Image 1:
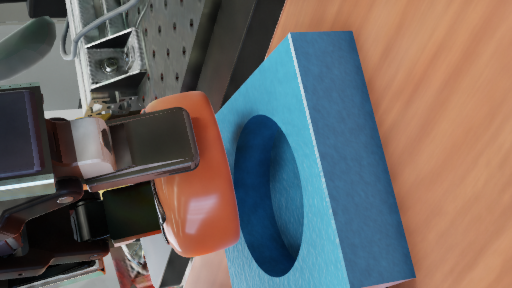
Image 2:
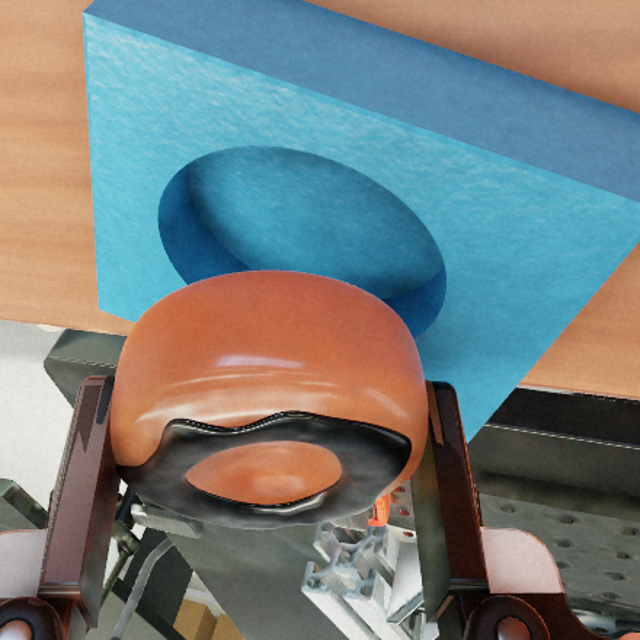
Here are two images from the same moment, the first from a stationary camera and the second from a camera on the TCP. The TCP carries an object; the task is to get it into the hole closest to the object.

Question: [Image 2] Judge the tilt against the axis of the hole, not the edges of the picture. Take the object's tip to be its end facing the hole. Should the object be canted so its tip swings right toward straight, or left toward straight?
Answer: Right

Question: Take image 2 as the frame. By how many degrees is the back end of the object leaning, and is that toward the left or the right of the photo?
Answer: 17°, toward the right.

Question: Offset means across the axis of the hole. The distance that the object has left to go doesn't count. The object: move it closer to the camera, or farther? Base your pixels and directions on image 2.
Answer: Closer

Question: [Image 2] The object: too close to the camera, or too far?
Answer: Too far
